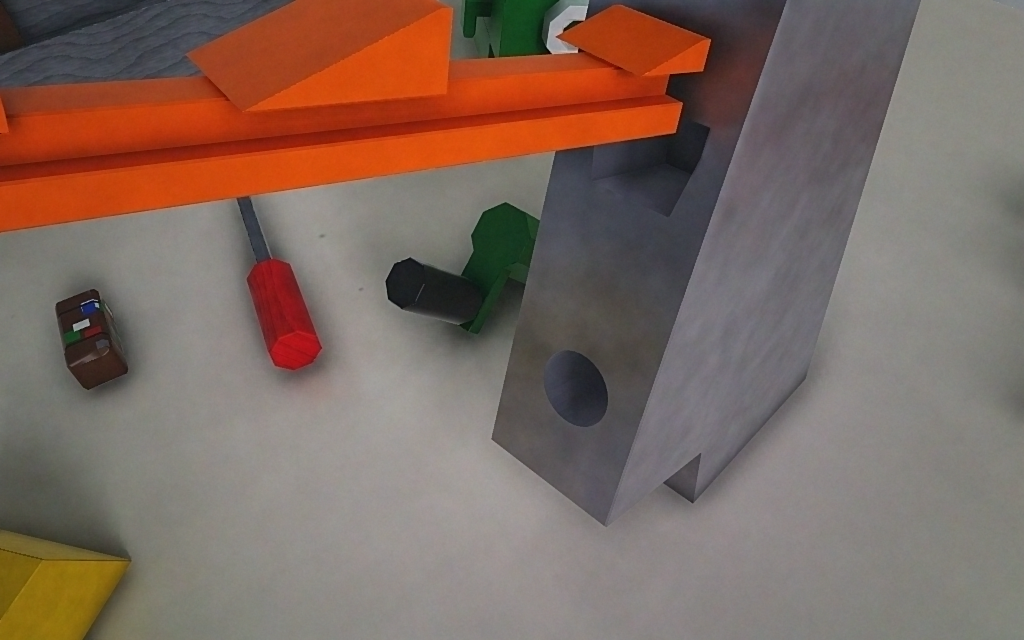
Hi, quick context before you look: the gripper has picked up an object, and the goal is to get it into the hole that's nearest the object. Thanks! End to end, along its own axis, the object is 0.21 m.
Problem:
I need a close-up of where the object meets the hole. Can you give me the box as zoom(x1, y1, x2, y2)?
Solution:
zoom(270, 0, 850, 580)
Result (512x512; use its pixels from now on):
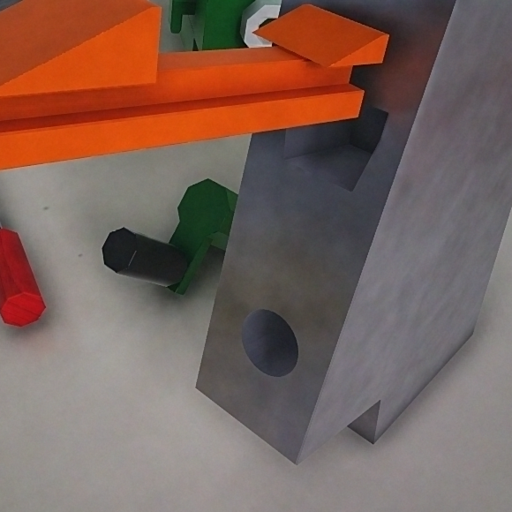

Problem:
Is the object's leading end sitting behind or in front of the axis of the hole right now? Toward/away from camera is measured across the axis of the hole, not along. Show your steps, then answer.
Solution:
Leading end at [337, 62], hole at [327, 135]
Gap along the axis ≈ 4.2 mm
Pushed straight in, it lands at [349, 61]
Its miss has a component of 29.2 px toward the viewer
Scale that way ≈ 4.58 px/mm
Offset = 29.2 / 4.58 = 6.4 mm
=> In front

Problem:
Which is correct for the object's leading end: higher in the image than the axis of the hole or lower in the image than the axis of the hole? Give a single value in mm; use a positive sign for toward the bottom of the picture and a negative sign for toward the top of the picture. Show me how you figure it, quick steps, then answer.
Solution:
Leading end at [337, 62], hole at [327, 135]
Gap along the axis ≈ 4.2 mm
Pushed straight in, it lands at [349, 61]
Its miss has a component of 70.7 px toward the top of the picture
Scale that way ≈ 5.44 px/mm
Offset = 70.7 / 5.44 = 13.0 mm
=> -13.0

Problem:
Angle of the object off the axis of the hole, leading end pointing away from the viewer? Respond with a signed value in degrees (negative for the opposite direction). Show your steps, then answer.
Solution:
Leading end at [337, 62]
50 mm back along its center line: [81, 83]
If it were straight, that would be at [127, 77]
The difference has a component of 53.9 px away from the viewer
At about 4.75 px/mm, that's 53.9 / 4.75 = 11.3 mm
Its rear end leans asin(11.3 / 50) = 13° that way, so its leading end points toward the viewer
=> -13

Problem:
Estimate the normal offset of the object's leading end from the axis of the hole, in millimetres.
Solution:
14.5
